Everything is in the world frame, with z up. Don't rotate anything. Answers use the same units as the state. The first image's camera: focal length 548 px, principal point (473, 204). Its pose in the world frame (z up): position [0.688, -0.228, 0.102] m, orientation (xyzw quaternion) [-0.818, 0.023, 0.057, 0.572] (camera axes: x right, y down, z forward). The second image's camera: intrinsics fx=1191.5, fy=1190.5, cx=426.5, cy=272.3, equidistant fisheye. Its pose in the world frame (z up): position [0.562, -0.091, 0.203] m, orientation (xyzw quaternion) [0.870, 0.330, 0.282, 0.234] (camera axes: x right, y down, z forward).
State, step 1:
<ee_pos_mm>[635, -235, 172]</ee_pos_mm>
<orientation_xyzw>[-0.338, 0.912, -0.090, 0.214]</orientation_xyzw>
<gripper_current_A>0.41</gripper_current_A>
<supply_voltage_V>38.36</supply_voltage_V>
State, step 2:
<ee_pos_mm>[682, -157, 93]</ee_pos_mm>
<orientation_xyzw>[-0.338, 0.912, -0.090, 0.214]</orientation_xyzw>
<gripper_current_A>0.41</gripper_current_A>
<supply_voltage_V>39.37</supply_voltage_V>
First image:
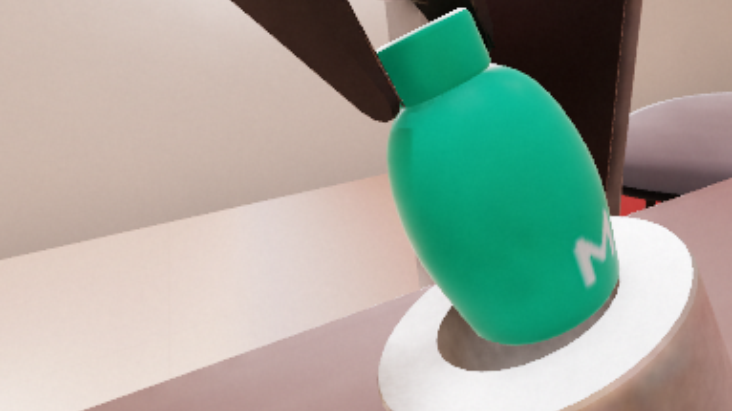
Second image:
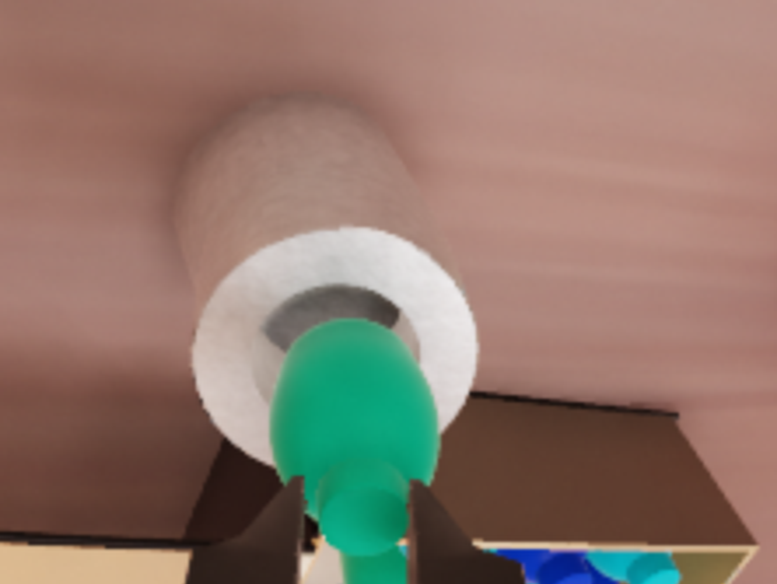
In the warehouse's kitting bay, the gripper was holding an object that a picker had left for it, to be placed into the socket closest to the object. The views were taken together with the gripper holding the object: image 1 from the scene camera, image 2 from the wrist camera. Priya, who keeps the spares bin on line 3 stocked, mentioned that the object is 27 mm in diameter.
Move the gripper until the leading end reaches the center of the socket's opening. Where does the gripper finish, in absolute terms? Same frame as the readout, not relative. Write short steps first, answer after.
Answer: Now at [682, -157, 93]
Move by [-3, 1, -1]
x: 682 - 3 = 679
y: -157 + 1 = -156
z: 93 - 1 = 92
Answer: [679, -156, 92]
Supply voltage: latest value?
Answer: 39.37 V
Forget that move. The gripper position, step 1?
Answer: [635, -235, 172]
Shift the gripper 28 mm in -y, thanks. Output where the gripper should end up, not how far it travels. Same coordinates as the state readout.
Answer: [682, -185, 93]
